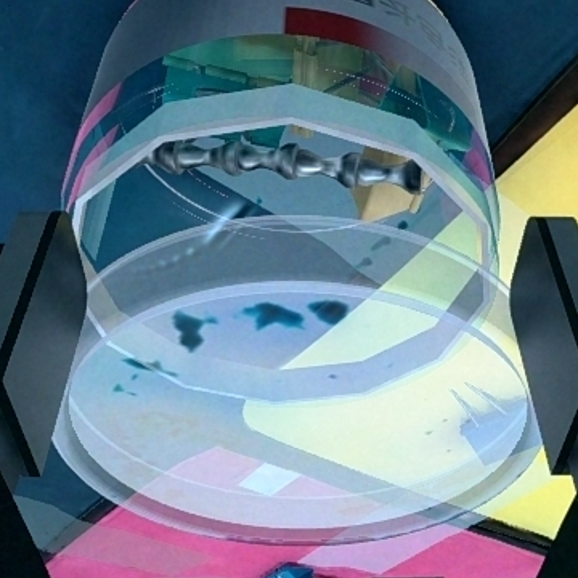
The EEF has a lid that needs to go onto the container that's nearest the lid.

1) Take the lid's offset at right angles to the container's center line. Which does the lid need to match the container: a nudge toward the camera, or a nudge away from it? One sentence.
It needs a nudge toward the camera.
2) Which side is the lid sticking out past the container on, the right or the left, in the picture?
right
